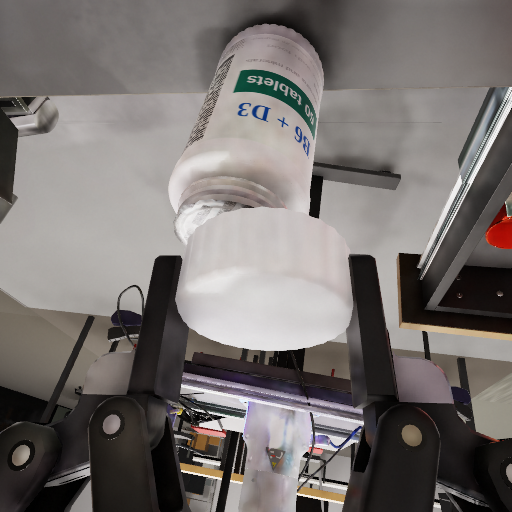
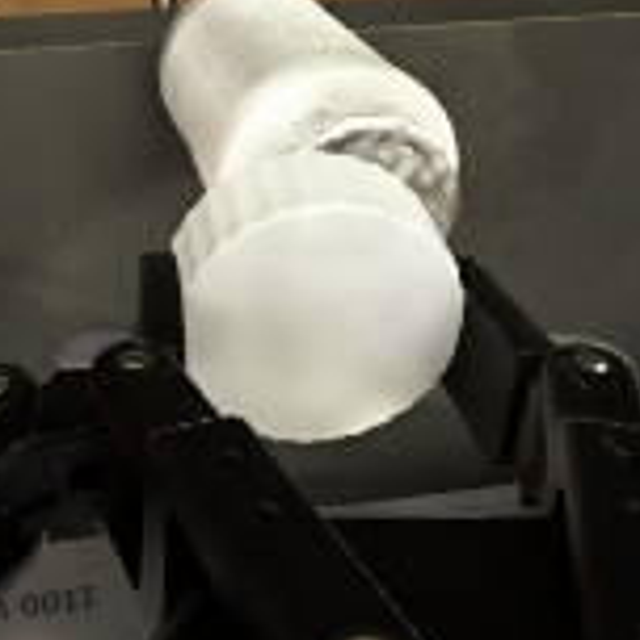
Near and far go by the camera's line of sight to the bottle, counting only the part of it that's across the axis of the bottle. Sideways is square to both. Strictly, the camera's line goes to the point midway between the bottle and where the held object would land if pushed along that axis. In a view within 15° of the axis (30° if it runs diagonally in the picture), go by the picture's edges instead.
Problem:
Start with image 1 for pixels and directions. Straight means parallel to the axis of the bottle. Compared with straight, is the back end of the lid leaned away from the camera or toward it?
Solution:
Toward the camera
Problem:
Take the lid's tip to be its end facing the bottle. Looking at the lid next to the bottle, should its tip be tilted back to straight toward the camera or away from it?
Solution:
Its tip should be tilted back toward the camera.
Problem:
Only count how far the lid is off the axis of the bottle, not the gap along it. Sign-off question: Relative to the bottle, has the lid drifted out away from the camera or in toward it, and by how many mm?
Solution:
In toward the camera, 9.1 mm
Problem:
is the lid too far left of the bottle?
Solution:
no
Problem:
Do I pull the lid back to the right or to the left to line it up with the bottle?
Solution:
left
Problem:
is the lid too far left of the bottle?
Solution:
no
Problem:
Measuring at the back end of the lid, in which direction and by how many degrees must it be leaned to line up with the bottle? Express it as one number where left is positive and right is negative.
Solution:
+6°
